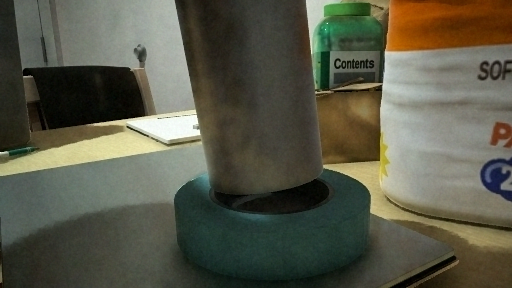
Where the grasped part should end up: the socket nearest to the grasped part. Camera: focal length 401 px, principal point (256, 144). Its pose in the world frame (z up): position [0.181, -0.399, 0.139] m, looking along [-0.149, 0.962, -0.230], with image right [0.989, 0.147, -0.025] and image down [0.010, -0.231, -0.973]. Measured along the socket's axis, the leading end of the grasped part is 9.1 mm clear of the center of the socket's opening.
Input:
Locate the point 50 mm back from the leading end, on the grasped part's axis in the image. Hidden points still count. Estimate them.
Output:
(255, 100)
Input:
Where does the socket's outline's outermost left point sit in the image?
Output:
(214, 190)
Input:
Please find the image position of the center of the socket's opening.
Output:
(271, 189)
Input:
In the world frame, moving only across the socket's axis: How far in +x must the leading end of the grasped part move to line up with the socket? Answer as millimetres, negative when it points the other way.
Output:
2
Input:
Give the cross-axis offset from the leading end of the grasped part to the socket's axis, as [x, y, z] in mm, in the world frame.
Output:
[2.5, 3.6, 0.0]
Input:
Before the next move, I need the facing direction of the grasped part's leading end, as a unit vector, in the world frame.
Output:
[0.13, -0.06, -0.99]
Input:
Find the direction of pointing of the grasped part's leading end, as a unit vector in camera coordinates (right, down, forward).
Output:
[0.15, 0.98, 0.15]
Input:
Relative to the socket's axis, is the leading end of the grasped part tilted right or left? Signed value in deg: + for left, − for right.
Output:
-7.1
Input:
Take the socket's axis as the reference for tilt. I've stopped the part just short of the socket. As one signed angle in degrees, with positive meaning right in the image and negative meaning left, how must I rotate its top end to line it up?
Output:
7.1°
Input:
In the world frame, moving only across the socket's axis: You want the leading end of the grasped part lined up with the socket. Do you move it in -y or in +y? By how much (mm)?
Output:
+y, 4 mm
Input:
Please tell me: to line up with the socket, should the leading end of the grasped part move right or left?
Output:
Right
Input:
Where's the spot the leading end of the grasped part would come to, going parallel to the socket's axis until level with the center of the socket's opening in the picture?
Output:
(266, 191)
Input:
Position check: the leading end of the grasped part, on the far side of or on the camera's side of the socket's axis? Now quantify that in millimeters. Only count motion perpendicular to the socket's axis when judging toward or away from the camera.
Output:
Camera's side, 3 mm
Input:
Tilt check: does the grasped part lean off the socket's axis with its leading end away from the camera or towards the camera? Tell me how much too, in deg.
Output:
Towards, 4.2 deg
